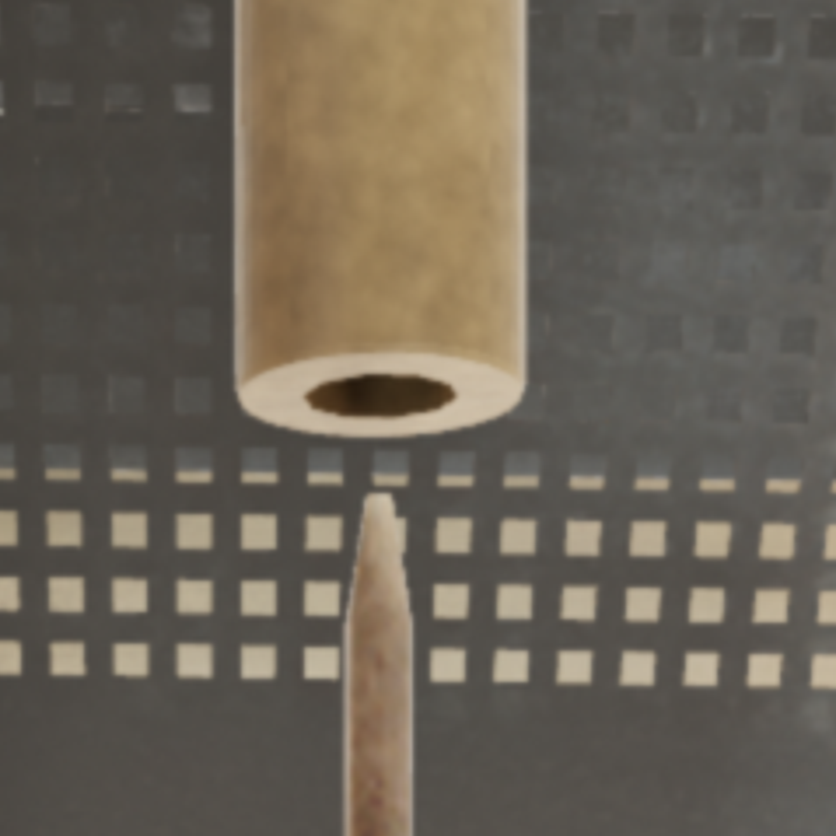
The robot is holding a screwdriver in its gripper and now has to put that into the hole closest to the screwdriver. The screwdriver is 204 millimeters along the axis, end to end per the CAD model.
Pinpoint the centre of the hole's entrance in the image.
(380, 396)
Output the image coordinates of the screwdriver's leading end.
(379, 496)
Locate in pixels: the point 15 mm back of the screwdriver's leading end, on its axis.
(377, 736)
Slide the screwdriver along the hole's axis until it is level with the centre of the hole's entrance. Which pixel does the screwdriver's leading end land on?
(378, 358)
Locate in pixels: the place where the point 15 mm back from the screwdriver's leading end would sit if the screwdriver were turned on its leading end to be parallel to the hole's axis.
(379, 736)
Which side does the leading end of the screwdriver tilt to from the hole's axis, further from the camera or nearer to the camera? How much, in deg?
0°
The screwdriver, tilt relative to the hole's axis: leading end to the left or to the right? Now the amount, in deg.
right, 1°
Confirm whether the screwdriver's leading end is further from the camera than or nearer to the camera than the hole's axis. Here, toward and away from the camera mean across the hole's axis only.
nearer
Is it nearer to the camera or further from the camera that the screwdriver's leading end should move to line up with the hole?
further
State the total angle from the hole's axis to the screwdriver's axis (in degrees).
1°
